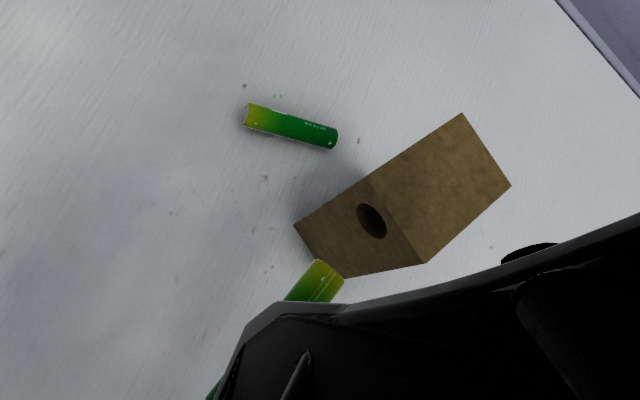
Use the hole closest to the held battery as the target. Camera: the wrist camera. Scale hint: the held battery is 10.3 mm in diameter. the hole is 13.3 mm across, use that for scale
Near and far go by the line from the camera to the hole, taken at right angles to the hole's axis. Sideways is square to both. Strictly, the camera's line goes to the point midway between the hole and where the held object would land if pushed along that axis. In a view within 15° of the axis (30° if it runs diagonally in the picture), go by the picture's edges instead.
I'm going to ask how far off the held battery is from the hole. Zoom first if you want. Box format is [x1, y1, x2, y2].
[290, 130, 490, 330]
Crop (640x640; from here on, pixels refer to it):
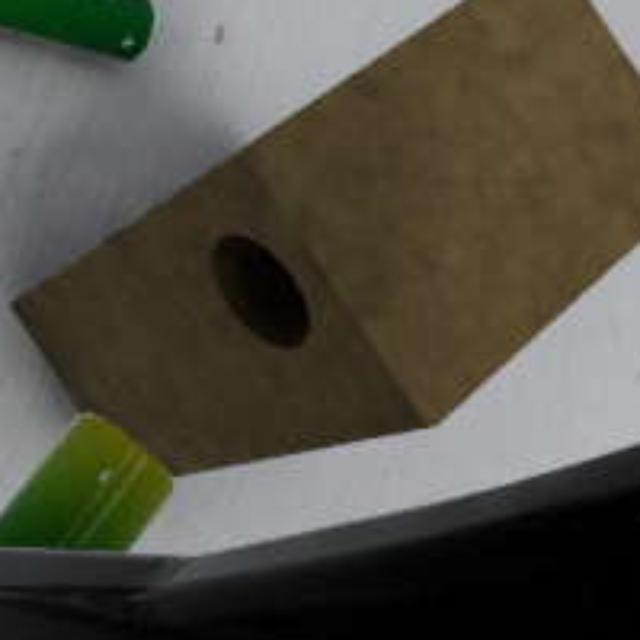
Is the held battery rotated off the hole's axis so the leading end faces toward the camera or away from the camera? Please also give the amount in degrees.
Toward, 11°
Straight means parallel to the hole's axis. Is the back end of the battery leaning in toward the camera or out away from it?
away
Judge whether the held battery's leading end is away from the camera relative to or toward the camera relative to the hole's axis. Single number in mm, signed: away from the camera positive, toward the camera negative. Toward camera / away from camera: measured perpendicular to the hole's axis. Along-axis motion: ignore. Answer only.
-9.4
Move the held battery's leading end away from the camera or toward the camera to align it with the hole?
Away
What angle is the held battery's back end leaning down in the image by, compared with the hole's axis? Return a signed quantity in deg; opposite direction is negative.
14
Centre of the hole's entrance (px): [259, 292]
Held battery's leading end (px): [129, 447]
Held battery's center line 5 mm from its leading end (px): [93, 494]
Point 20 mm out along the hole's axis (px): [111, 402]
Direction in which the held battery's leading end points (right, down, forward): [0.61, -0.73, 0.30]
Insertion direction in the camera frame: [0.74, -0.49, 0.45]
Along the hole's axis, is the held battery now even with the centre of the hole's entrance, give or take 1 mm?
No
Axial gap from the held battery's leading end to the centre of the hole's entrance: 25.1 mm
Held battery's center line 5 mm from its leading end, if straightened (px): [85, 482]
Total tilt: 18°
